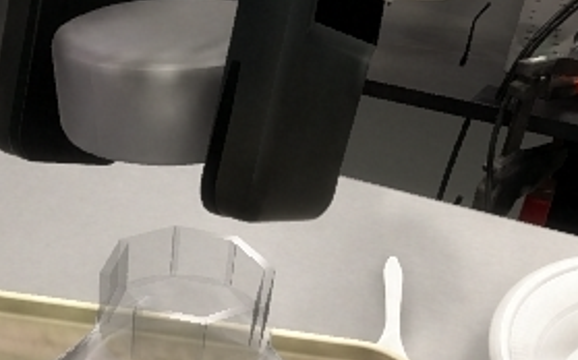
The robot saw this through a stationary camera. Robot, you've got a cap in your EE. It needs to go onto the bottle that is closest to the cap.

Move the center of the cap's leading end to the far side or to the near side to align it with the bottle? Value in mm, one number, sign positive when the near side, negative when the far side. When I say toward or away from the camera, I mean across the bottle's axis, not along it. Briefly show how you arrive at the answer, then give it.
Lower end at [177, 119], bottle at [189, 270]
Gap along the axis ≈ 20.4 mm
Pushed straight on, it lands at [167, 254]
Its miss has a component of 14.8 px to the far side
Scale that way ≈ 3.9 px/mm
Offset = 14.8 / 3.9 = 3.8 mm
Final answer: +3.8
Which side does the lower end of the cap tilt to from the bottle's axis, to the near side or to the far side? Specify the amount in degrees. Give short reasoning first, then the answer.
If it were straight, the cap would be seen about 66° from end-on
It's seen about 68° from end-on
Its tail end leans 68 - 66 = 2° to the far side, so its lower end points to the near side
Final answer: Near side, 2°
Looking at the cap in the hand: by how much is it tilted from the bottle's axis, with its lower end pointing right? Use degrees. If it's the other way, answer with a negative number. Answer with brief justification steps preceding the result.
Lower end at [177, 119]
10 mm back along its center line: [174, 43]
If it were straight, that would be at [183, 44]
The difference has a component of 9.2 px left
At about 8.2 px/mm, that's 9.2 / 8.2 = 1.1 mm
Its tail end leans asin(1.1 / 10) = 6° that way, so its lower end points right
Final answer: +6
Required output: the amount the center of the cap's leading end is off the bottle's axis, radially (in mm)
4.9 mm
